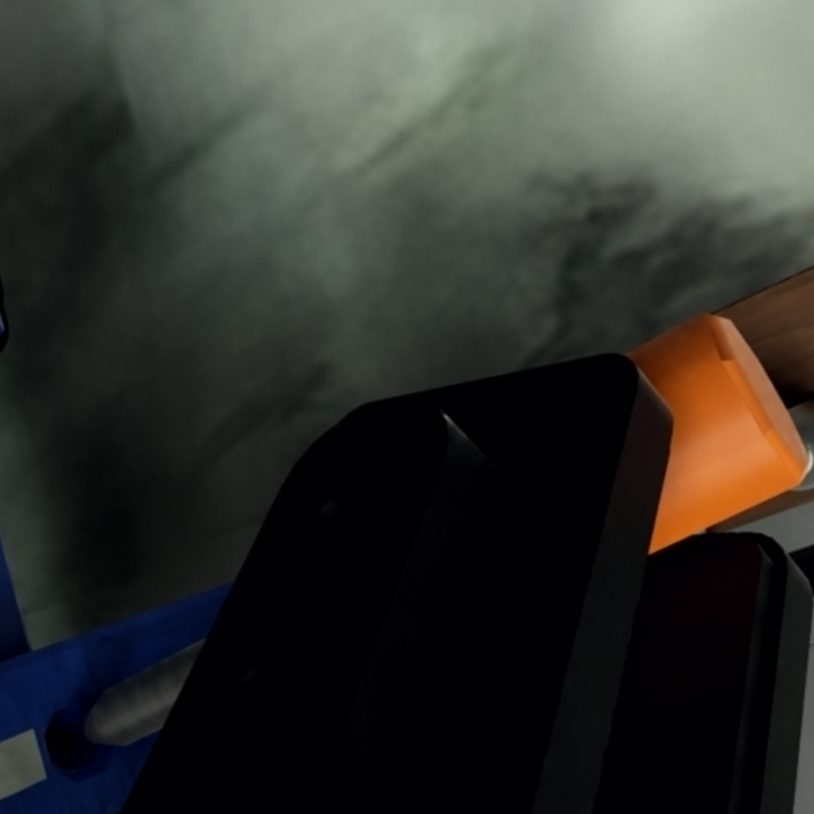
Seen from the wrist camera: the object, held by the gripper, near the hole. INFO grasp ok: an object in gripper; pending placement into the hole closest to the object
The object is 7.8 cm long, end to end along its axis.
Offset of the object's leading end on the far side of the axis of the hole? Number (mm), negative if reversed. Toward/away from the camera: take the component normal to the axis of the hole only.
+0.2
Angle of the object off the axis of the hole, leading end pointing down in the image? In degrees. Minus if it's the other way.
+5
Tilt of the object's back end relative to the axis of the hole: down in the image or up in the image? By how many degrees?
5 degrees up
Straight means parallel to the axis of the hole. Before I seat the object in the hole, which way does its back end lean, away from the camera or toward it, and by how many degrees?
Away from the camera, by 7 degrees.
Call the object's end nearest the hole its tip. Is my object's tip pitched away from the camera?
No.
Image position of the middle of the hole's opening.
(79, 734)
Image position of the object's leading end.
(92, 729)
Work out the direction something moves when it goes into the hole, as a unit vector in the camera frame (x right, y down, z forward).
[-0.78, 0.42, 0.47]
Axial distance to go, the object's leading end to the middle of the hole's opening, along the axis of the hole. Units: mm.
1.9 mm
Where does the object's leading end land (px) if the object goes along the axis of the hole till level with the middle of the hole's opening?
(81, 733)
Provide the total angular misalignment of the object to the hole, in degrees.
9
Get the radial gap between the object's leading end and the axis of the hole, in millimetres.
0.3
